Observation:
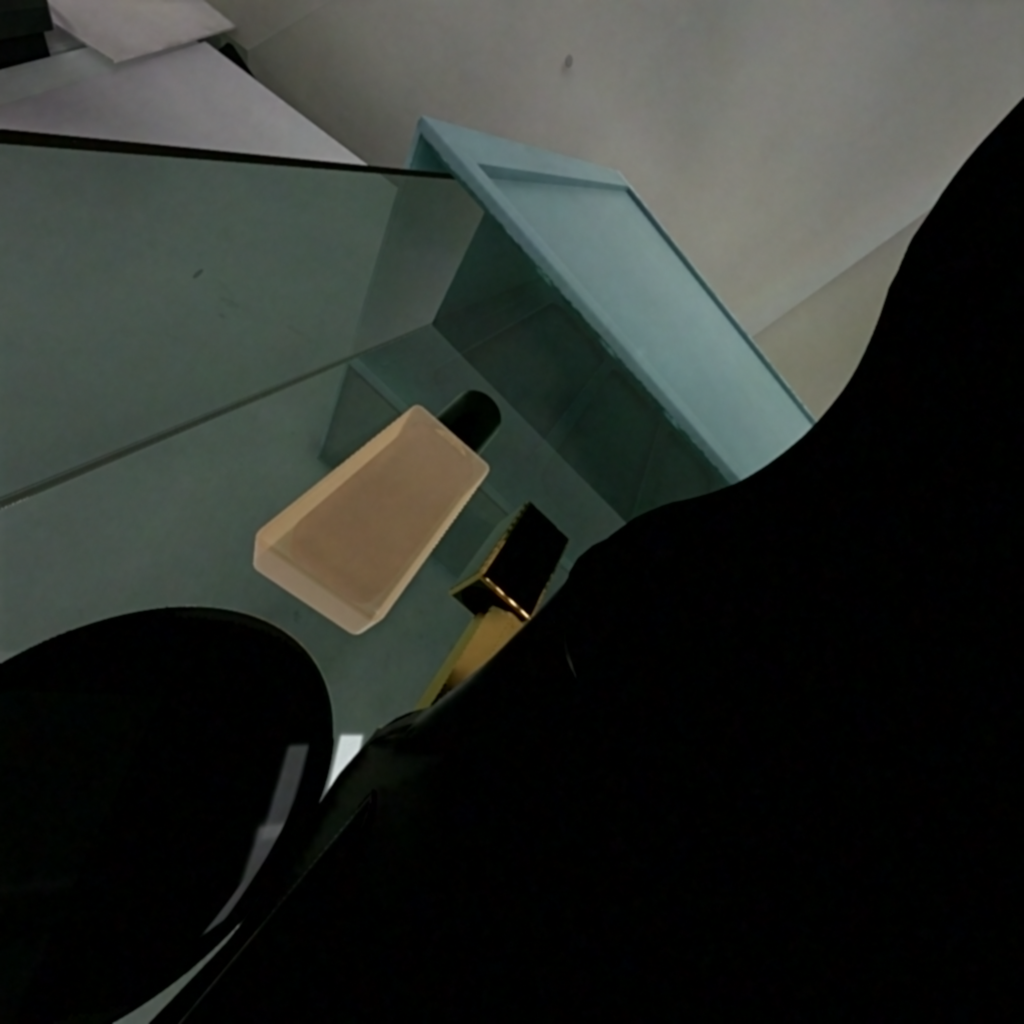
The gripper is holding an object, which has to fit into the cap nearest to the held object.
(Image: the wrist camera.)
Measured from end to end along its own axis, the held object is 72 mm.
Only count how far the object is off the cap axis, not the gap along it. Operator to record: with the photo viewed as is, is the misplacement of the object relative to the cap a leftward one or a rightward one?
Rightward

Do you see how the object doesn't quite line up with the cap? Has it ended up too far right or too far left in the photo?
It's ended up too far right.

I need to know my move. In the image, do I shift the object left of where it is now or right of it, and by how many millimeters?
Left of it, 7 mm

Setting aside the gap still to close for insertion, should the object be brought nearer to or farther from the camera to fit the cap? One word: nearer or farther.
farther

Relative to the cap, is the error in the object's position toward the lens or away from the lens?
Toward the lens
